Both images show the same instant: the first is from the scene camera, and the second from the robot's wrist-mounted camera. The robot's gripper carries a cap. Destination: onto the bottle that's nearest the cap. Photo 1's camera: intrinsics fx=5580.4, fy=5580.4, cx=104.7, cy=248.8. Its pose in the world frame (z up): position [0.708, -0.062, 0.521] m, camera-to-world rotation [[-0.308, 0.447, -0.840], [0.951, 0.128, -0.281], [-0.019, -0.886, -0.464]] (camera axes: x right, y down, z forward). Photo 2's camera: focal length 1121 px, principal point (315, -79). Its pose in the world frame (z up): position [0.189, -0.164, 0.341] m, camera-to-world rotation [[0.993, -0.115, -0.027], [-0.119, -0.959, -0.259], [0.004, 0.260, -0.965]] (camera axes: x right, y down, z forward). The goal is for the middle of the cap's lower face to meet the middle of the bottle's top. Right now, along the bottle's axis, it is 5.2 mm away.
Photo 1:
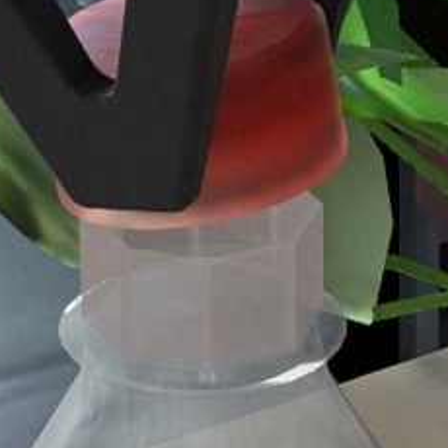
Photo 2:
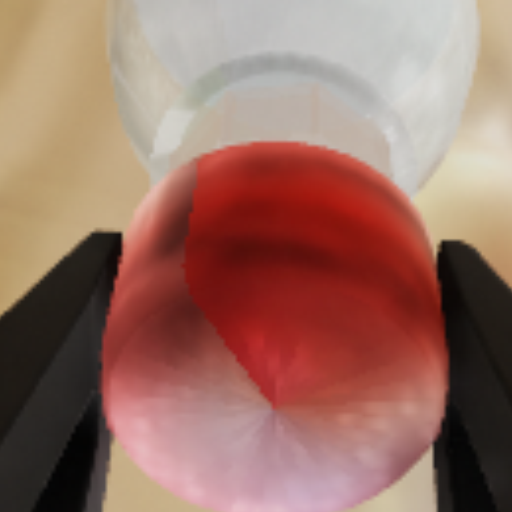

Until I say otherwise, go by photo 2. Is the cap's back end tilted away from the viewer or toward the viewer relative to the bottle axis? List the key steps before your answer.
Leading end at (279, 271)
10 mm back along its center line: (277, 346)
If it were straight, that would be at (276, 331)
The difference has a component of 16.0 px away from the viewer
At about 9.24 px/mm, that's 16.0 / 9.24 = 1.7 mm
Its back end leans asin(1.7 / 10) = 10° that way, so its leading end points toward the viewer
Final answer: Away

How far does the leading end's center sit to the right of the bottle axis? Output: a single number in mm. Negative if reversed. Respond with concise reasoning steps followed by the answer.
Leading end at (279, 271), bottle at (279, 245)
Gap along the axis ≈ 5.2 mm
Pushed straight on, it lands at (281, 243)
Its miss has a component of 1.7 px to the right
Scale that way ≈ 9.36 px/mm
Offset = 1.7 / 9.36 = 0.2 mm
Final answer: 0.2

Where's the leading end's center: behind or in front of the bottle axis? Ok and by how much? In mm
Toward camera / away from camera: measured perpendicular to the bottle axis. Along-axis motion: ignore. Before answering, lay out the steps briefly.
Photo 2: leading end at (279, 271), bottle at (279, 245)
Photo 1: leading end at (202, 167), bottle at (201, 208)
Let g be the gap along the axis, d the offset away from photo 2's camera, and s the offset to the right in photo 2
s ≈ 0.2 mm
In photo 2 it looks 2.5 mm out along the axis: 0.52 g + 0.85 d = 2.5
In photo 1 it looks 4.5 mm out along the axis: 0.89 g + 0.21 d - 0.41 s = 4.5
Solving: g = 5.2 mm, d = -0.2 mm
Final answer: In front, 0.2 mm
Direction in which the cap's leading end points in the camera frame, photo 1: [0.18, 0.90, 0.39]
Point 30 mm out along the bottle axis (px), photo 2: (269, 445)
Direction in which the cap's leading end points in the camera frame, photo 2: [-0.01, -0.42, 0.91]
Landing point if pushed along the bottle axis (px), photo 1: (203, 209)
